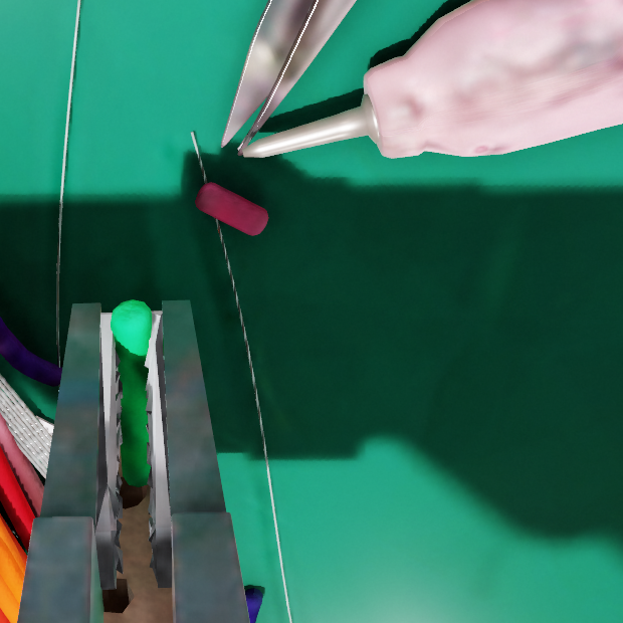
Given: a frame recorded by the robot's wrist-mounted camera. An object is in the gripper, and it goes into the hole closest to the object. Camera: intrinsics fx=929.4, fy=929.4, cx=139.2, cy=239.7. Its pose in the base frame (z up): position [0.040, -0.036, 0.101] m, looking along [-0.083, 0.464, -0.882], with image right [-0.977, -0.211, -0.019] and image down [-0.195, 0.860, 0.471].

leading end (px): (140, 476)
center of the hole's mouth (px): (127, 491)
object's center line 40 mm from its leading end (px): (132, 331)
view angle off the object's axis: 33 deg
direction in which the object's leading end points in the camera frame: [0.03, 0.73, 0.68]
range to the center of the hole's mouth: 17.6 cm
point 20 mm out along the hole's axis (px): (120, 425)
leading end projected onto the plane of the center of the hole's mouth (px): (140, 479)
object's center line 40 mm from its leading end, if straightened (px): (127, 330)
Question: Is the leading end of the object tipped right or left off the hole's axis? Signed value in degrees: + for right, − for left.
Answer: -1
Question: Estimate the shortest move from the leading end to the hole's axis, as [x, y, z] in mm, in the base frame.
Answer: [2.1, 1.2, 2.4]
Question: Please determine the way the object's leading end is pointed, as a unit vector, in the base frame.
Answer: [-0.23, 0.94, -0.26]
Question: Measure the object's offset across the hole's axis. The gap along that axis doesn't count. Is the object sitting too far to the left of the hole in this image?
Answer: No
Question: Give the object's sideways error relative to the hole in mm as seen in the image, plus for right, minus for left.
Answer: +2.5 mm
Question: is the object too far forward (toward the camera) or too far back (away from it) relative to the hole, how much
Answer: too far back, 2.2 mm
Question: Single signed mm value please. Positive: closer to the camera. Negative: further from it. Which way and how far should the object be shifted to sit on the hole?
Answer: 2.2
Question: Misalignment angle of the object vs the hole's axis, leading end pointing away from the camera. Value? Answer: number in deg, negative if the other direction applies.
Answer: 0
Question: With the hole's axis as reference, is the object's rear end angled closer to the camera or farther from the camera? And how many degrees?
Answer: 0 deg
